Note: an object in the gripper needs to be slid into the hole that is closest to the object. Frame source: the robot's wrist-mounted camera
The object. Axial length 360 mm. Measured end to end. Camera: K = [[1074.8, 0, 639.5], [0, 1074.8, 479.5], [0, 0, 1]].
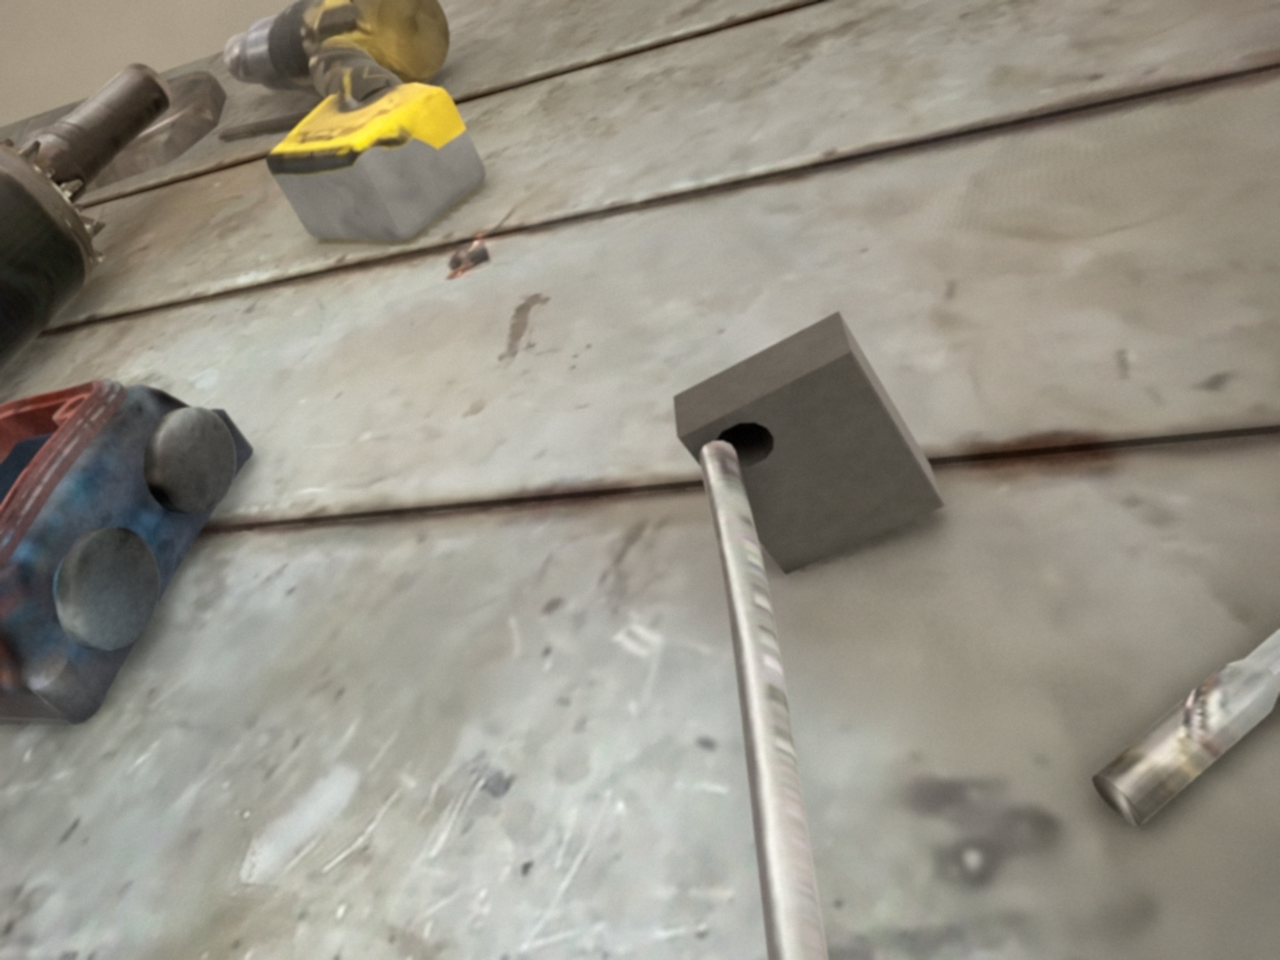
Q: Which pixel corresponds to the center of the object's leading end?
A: (717, 455)
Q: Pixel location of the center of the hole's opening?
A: (744, 445)
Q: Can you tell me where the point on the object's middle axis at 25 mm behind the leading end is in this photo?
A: (724, 518)
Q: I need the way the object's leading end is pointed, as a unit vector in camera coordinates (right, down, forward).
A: [-0.01, -0.61, 0.79]
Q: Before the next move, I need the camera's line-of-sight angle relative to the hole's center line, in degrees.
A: 40.0°
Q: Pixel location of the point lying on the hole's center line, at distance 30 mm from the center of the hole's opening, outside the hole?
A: (757, 525)
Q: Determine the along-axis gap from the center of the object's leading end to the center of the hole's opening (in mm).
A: 5 mm
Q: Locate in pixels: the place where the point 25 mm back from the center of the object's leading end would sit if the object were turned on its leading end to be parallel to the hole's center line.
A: (726, 523)
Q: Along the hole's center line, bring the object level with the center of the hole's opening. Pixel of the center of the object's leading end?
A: (715, 442)
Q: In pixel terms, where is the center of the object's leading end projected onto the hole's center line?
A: (746, 458)
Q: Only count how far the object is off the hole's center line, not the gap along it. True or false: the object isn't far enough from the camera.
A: True
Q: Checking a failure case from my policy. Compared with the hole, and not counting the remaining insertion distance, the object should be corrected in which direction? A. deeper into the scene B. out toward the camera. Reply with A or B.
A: A
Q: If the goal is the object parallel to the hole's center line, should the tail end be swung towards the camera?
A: no
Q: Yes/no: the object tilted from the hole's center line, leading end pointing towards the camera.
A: no
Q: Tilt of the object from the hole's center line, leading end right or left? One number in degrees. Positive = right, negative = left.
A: 0.5
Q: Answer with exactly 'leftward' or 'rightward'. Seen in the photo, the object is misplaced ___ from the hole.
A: leftward
